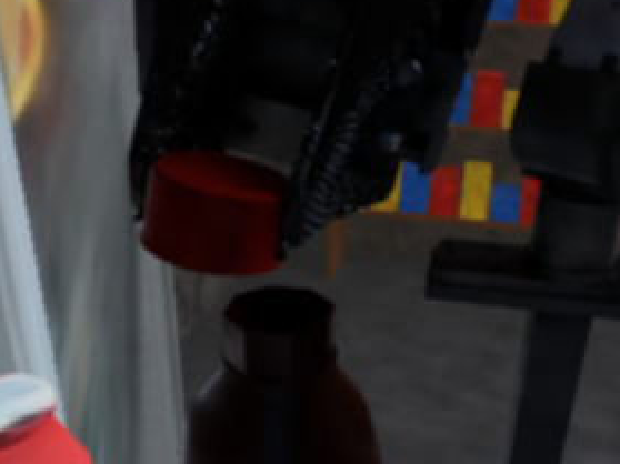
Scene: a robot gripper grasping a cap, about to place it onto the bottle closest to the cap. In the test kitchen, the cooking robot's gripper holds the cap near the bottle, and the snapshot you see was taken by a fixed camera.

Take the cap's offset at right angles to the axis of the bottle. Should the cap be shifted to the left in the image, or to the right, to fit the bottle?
It should be shifted to the right.
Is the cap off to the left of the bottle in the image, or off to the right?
It's off to the left.
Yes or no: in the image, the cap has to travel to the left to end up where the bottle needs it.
No
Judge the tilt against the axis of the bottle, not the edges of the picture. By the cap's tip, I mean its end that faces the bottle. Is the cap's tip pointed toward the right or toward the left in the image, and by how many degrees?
Toward the left, 10°
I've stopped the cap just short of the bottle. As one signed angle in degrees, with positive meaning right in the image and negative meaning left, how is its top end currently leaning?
10°
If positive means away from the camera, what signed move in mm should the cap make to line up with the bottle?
-6.1 mm
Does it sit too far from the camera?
Yes.
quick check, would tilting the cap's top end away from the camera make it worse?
no
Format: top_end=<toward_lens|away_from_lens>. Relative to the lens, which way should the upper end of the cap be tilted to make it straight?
top_end=away_from_lens
